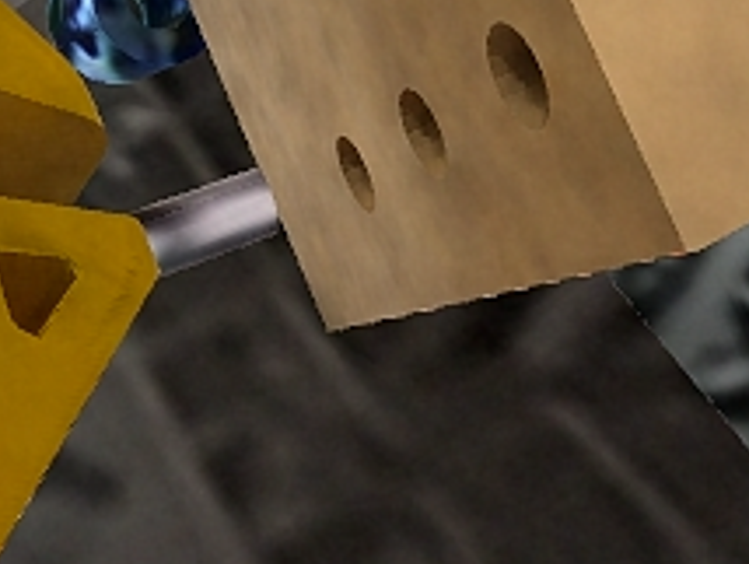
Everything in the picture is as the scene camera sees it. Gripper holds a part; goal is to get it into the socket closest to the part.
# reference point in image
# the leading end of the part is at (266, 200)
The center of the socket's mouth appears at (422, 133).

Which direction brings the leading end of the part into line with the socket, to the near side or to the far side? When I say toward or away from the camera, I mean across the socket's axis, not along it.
Far side
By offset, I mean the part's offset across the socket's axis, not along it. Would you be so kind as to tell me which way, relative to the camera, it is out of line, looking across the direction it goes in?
Toward the camera
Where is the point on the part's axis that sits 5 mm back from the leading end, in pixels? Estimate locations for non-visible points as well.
(199, 224)
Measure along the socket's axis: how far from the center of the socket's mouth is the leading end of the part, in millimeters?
14.0 mm
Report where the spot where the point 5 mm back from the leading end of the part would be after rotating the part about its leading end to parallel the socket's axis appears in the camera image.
(201, 229)
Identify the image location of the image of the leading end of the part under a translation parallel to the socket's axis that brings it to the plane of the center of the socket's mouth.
(432, 127)
